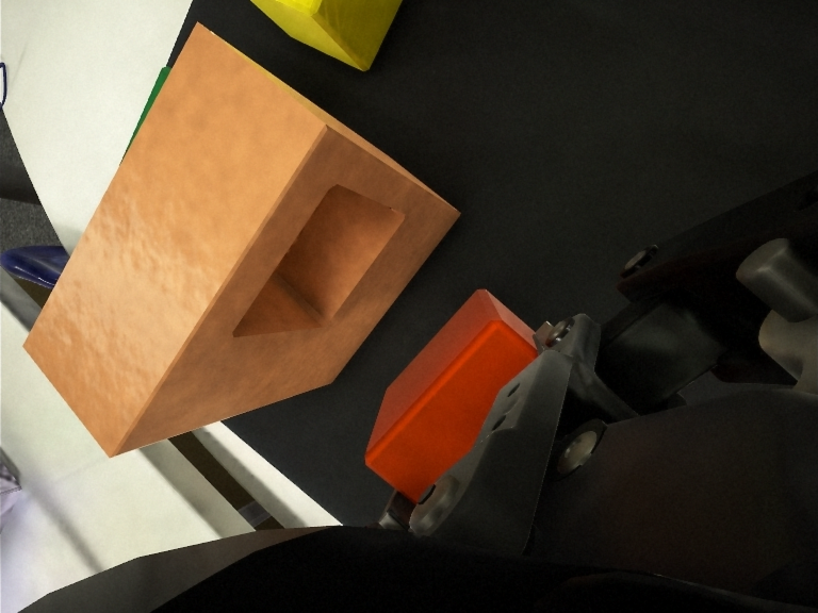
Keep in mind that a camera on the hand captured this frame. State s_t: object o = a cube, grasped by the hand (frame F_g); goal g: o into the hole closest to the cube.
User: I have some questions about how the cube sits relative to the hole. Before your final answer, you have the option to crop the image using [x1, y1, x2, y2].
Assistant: [190, 100, 610, 520]
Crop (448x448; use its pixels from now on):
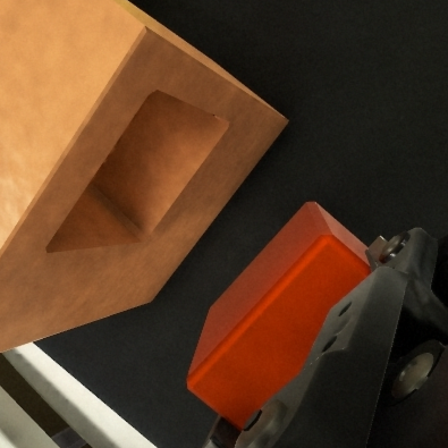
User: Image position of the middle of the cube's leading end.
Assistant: [254, 278]
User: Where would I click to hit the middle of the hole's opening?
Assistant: [148, 180]
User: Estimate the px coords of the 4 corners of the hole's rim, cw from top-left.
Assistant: [153, 87], [231, 122], [144, 241], [41, 253]
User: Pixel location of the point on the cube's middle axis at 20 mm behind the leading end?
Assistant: [309, 325]
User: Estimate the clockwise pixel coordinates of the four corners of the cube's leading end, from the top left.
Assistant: [309, 197], [325, 231], [181, 386], [207, 309]
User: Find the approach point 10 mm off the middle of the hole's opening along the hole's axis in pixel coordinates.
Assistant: [172, 202]
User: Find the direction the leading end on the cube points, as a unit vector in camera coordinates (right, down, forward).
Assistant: [-0.76, -0.65, -0.07]
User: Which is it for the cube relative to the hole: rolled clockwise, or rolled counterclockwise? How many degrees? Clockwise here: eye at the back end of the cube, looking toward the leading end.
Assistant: Clockwise, 3 degrees
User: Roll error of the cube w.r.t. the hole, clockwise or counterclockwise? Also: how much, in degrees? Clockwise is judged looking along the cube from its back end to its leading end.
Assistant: Clockwise, 3 degrees
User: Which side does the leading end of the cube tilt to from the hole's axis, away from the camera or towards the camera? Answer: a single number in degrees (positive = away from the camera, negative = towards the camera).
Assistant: -19
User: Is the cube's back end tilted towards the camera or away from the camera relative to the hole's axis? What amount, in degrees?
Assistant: Away, 19 degrees
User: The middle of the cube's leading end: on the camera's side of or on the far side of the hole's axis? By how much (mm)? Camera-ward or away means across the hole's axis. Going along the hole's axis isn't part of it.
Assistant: Far side, 2.2 mm
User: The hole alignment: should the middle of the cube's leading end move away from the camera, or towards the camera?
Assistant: Towards
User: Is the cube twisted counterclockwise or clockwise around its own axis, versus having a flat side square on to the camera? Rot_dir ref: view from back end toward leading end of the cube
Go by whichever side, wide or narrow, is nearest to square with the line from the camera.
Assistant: Counterclockwise
